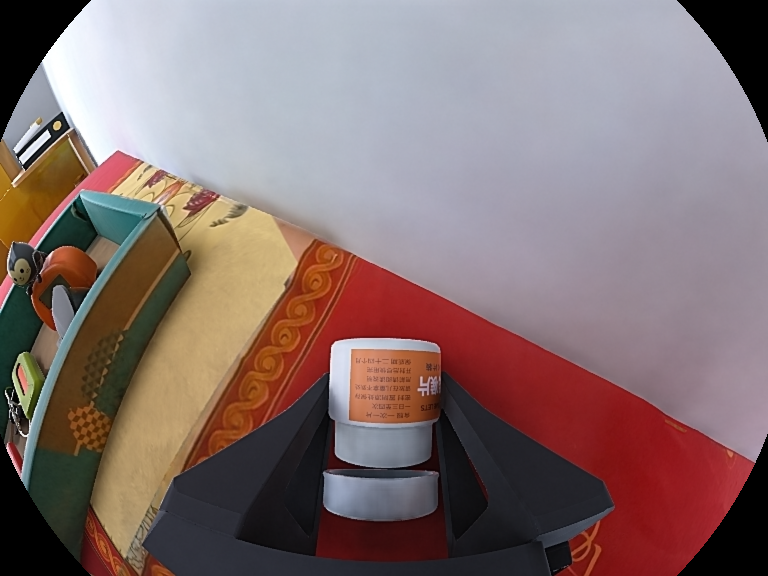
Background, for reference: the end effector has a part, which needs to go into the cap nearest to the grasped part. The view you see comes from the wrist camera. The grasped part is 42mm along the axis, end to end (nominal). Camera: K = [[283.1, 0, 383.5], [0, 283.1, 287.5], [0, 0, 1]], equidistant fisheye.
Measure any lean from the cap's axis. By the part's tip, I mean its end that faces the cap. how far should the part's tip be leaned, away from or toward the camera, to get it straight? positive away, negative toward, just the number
-15°

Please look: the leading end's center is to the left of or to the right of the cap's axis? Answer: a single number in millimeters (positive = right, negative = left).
0.6

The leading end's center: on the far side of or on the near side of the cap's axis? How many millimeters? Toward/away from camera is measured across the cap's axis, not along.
Can't tell exactly from this view: somewhere between 4.0 mm to the near side and 14.0 mm to the far side. I'd look again from closer, or from another side.

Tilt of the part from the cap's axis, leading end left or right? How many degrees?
1° left
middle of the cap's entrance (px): (381, 473)
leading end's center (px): (383, 453)
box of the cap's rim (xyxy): [329, 469, 432, 478]
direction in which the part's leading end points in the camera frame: [-0.03, 0.95, -0.30]
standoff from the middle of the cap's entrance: 8.0 mm
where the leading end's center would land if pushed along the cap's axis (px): (382, 473)
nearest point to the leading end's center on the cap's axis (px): (381, 453)
